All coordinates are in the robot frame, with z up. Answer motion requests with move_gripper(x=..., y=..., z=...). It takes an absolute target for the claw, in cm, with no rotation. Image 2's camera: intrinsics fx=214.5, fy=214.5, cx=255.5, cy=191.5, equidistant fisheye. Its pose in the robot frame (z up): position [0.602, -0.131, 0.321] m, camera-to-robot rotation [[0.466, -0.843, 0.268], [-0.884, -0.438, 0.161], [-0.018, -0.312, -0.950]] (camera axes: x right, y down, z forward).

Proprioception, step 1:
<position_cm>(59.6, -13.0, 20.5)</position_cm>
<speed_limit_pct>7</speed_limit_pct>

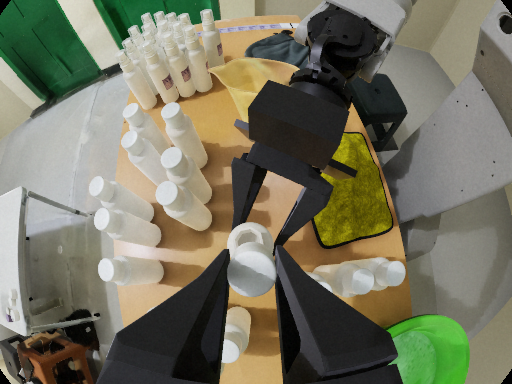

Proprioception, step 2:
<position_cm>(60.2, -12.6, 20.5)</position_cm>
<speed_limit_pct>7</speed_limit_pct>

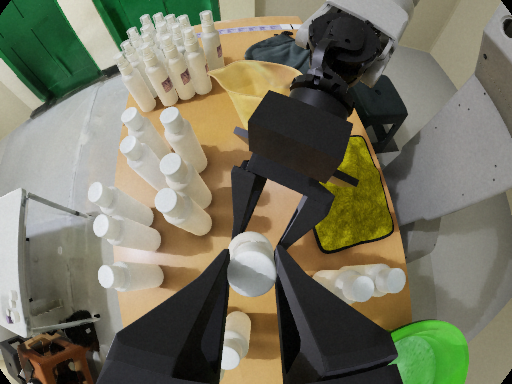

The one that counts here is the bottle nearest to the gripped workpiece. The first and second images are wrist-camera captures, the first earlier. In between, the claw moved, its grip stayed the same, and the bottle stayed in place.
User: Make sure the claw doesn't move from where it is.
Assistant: move_gripper(x=60.2, y=-12.6, z=20.5)
